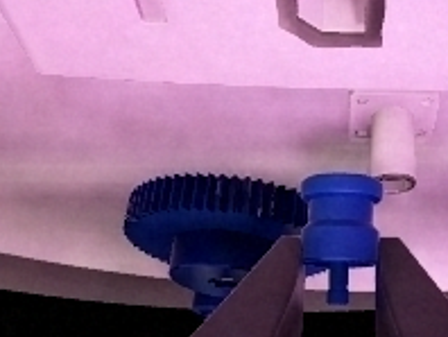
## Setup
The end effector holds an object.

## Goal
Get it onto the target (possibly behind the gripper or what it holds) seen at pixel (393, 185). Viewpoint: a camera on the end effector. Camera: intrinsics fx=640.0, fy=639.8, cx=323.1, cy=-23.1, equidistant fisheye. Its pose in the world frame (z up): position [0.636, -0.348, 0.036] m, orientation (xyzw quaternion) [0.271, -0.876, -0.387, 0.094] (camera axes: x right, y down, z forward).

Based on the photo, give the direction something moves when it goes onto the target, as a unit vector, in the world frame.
[0.00, 0.00, -1.00]

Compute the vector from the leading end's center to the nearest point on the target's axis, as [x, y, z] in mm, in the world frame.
[-11.2, -0.8, 0.0]

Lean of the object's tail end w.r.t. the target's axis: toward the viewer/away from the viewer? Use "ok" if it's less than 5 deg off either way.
Away

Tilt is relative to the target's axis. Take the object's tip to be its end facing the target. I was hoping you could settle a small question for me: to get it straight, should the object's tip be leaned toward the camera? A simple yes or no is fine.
No

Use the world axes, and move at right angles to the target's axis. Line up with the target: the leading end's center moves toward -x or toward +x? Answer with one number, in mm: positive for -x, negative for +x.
11

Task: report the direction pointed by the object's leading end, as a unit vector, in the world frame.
[0.10, -0.15, -0.98]

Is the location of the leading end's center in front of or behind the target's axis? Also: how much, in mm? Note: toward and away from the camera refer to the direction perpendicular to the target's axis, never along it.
6 mm in front
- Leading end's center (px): (341, 181)
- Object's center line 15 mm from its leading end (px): (338, 264)
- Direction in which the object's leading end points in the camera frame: [0.04, -0.84, 0.54]
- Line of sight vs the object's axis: 76 deg
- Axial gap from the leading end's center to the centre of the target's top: 2 mm
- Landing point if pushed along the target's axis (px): (342, 171)
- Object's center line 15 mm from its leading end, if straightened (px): (339, 260)
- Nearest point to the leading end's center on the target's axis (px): (393, 195)
